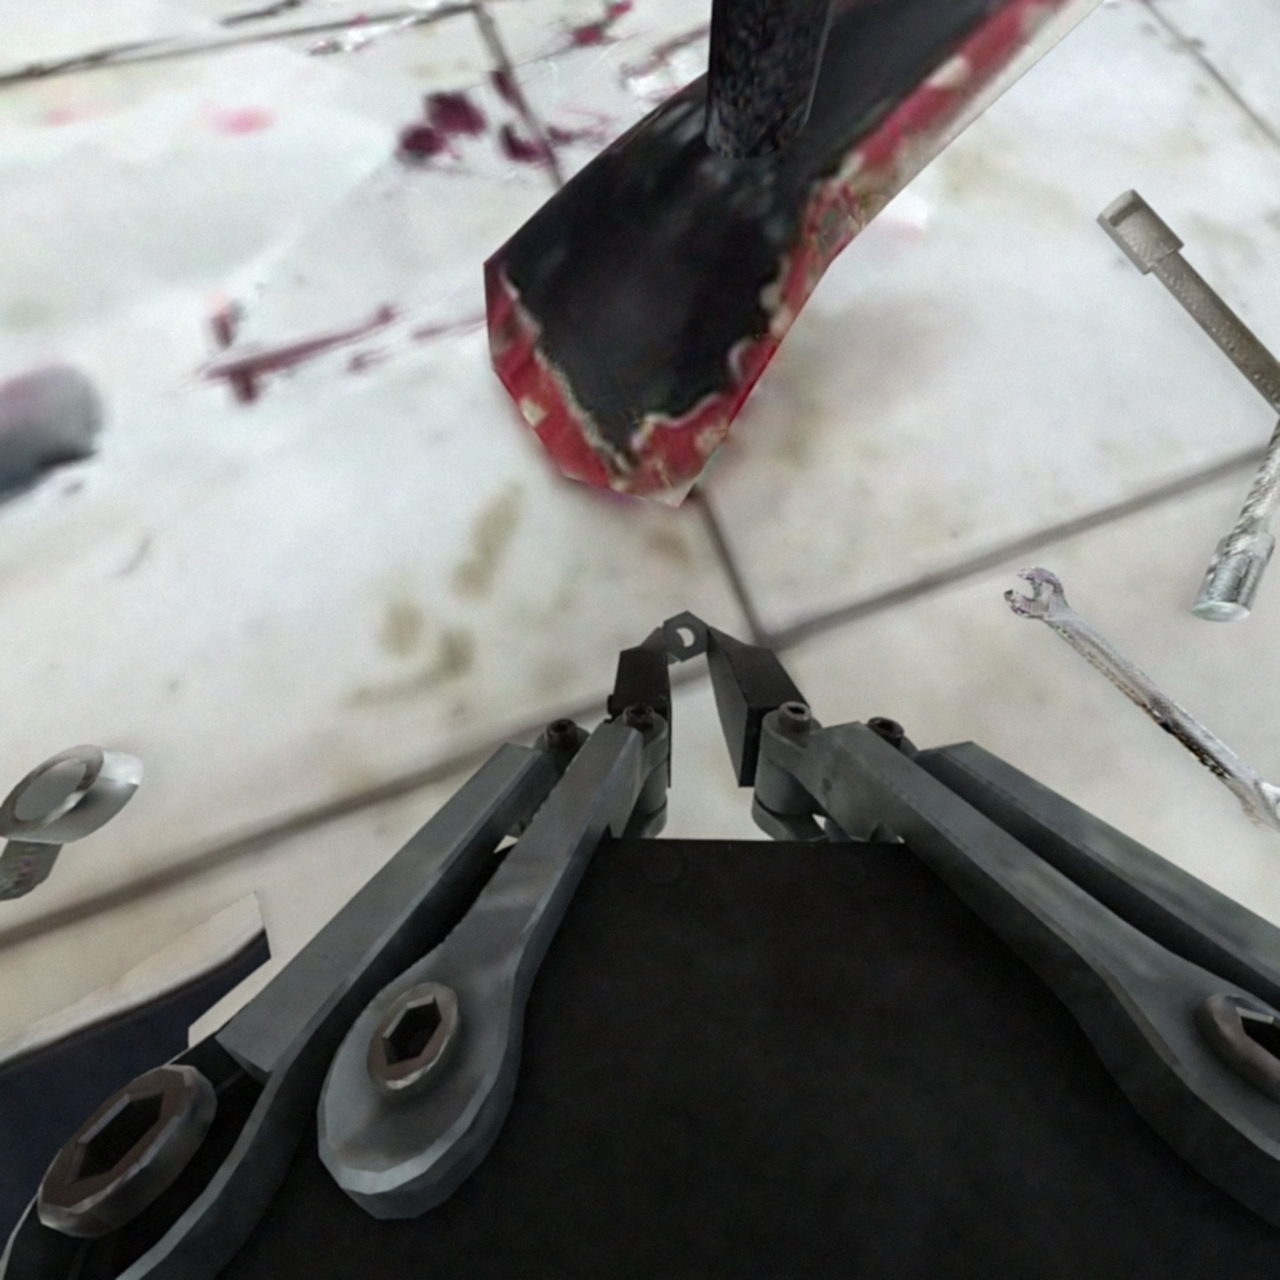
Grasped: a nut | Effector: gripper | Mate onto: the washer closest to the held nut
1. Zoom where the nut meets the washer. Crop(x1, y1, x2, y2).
crop(610, 590, 710, 690)
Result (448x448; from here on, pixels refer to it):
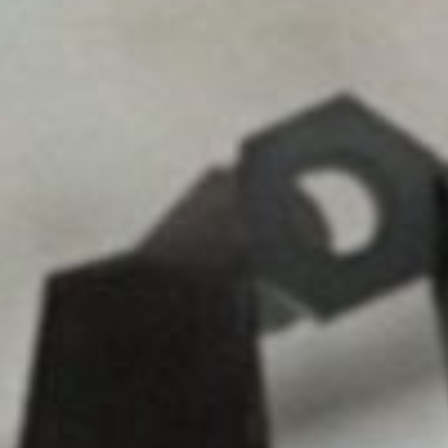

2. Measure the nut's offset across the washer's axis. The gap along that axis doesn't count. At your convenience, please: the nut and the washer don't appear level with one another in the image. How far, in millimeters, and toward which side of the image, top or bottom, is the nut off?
Toward the bottom, 2.1 mm

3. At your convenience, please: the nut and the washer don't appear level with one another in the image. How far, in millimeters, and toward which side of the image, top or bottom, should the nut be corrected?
Toward the top, 2.1 mm
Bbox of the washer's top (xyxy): [164, 166, 336, 335]
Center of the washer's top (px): [250, 250]

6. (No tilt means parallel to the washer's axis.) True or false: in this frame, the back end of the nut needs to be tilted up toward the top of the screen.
True

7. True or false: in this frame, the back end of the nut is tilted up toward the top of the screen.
False
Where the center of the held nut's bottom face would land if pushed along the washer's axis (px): [288, 273]
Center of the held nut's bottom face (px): [328, 217]

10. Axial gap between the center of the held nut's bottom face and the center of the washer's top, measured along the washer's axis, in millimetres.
Can't tell exactly when looking along the axis: about 17 to 34 mm. A look from the side would help.
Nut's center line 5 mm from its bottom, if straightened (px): [338, 203]
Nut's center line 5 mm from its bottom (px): [334, 209]
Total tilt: 6 deg
